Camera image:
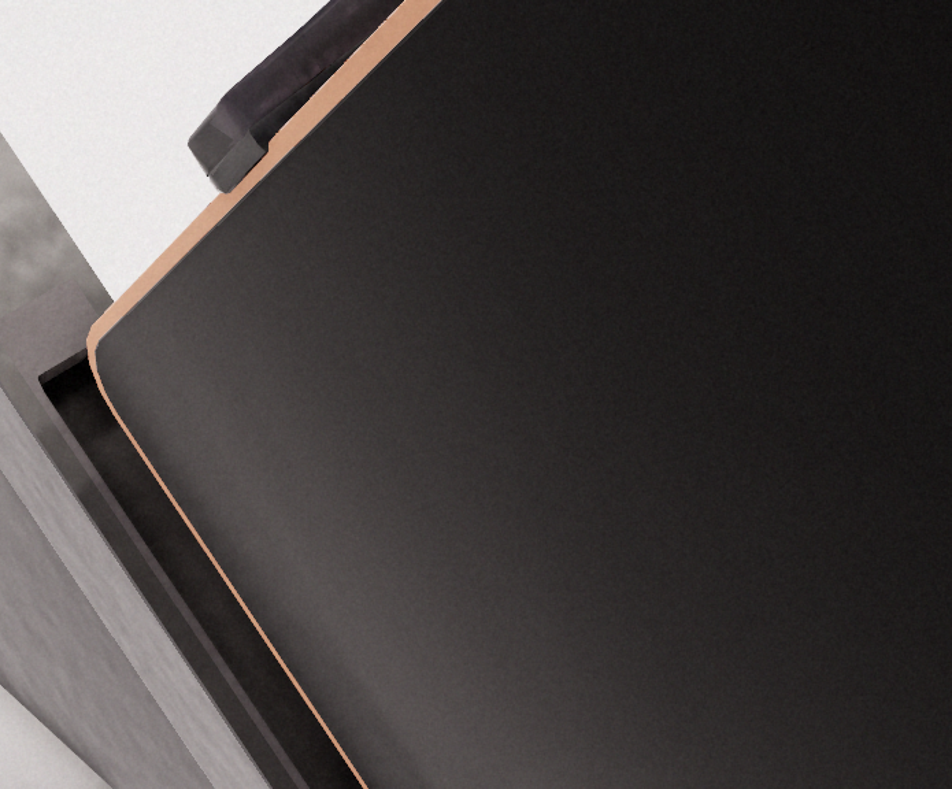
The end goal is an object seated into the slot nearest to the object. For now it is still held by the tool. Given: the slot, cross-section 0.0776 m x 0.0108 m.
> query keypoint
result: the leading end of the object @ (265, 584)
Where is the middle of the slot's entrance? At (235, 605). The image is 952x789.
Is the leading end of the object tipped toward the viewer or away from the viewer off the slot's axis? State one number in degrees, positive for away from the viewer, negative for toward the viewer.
-1

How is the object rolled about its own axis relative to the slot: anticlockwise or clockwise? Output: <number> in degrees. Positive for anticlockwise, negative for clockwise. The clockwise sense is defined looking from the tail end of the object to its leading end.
0

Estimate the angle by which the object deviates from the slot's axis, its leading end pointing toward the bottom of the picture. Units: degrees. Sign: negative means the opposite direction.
-1

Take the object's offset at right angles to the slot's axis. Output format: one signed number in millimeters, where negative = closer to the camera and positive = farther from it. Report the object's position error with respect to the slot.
1.7

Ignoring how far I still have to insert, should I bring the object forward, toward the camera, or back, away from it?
I should bring it forward.
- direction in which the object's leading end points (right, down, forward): [-0.41, 0.24, 0.88]
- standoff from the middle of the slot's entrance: 8.1 mm
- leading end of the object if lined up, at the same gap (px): (257, 598)
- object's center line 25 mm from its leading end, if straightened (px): (347, 553)
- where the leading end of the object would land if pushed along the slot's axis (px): (243, 592)
